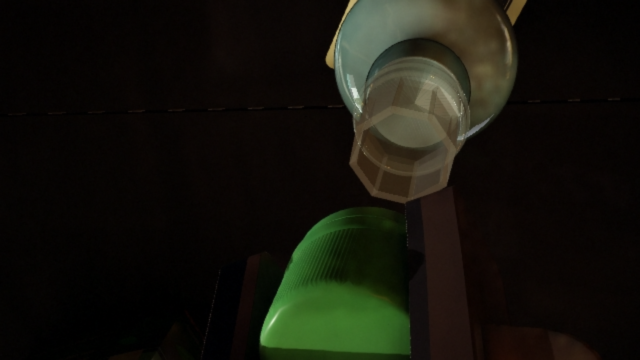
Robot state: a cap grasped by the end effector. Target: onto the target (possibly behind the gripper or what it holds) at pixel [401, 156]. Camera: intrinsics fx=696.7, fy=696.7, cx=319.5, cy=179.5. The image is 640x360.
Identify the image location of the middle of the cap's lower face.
(371, 276)
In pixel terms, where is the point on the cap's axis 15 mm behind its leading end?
(358, 332)
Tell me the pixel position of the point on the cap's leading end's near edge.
(388, 208)
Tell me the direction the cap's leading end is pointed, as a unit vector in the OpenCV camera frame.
[0.19, -0.40, 0.90]
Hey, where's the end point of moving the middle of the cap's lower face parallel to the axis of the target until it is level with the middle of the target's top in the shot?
(391, 196)
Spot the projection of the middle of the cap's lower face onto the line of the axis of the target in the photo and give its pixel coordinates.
(384, 230)
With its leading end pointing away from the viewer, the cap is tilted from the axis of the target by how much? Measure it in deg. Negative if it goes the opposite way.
+1
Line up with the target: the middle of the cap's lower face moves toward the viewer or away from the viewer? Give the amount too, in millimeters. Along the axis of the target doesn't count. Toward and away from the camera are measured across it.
Toward, 8.6 mm
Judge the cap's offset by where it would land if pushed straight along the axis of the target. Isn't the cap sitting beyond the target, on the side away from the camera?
Yes
